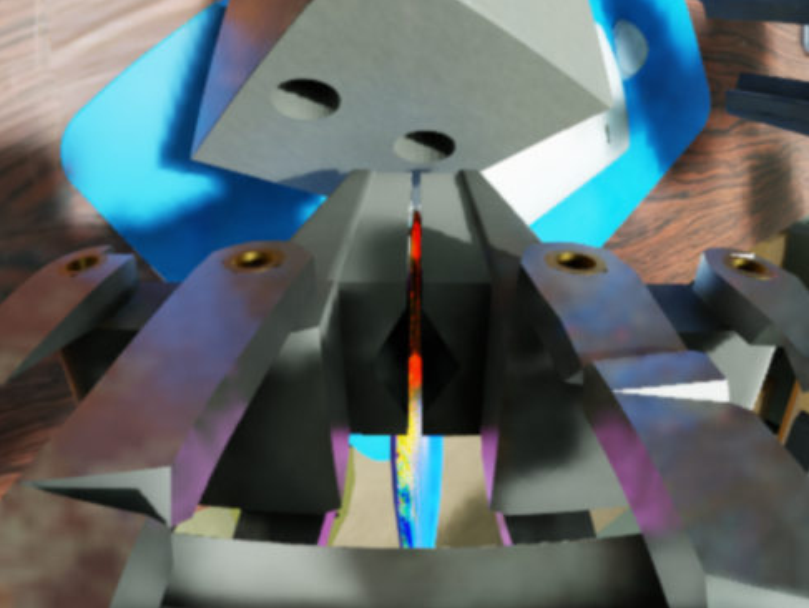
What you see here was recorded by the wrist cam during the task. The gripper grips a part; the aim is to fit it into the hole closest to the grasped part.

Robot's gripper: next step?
Tilt the part's tail end 19° nearer to the camera, pivoting on its leading end. Shift the part 2 mm to the right. Then push it straight in.
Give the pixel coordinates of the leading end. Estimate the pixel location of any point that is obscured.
(416, 210)
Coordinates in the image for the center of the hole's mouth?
(424, 147)
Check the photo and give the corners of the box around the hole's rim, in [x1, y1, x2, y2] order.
[393, 130, 455, 162]
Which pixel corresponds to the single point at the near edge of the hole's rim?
(424, 130)
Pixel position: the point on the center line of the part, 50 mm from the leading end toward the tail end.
(416, 450)
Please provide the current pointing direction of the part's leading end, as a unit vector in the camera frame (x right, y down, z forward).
[0.00, -1.00, -0.08]
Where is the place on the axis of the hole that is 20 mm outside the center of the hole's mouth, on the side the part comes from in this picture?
(425, 234)
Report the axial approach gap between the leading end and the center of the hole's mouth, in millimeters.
15 mm
